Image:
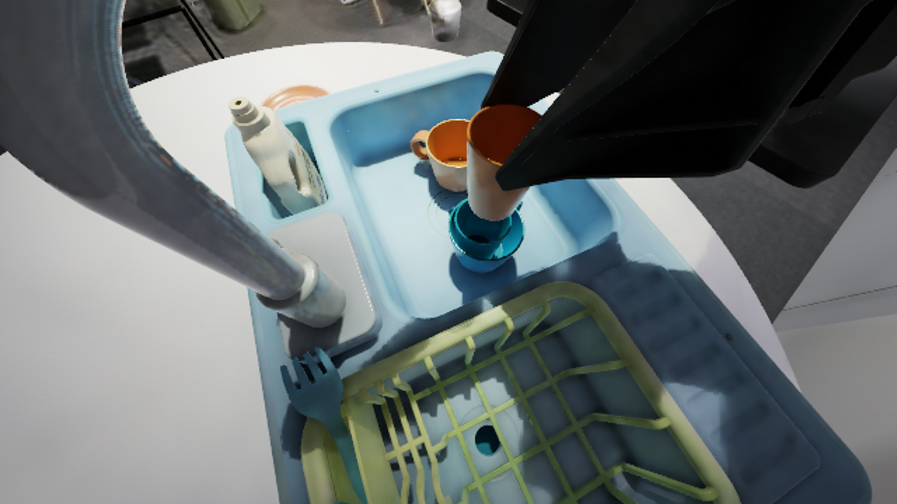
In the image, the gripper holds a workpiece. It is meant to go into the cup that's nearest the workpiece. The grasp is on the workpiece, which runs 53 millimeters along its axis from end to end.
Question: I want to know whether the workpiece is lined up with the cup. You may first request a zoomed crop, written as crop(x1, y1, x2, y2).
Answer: crop(420, 100, 590, 270)
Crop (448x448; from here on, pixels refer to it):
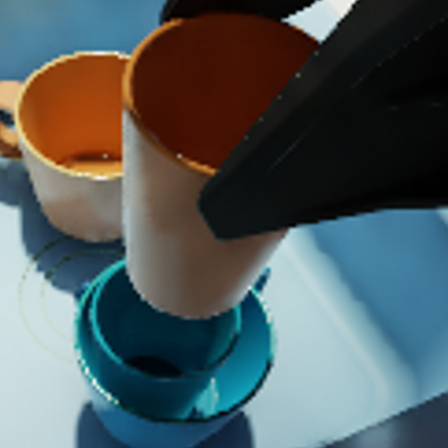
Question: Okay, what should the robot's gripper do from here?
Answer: Move the workpiece 3 mm to the left and 2 mm further from the camera. Then slide it straight in.
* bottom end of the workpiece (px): (189, 266)
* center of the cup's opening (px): (165, 313)
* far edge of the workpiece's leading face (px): (200, 217)
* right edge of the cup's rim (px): (235, 329)
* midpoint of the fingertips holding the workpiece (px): (187, 129)
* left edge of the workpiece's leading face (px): (127, 252)
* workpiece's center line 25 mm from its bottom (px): (209, 195)
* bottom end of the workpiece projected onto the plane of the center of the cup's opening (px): (174, 322)
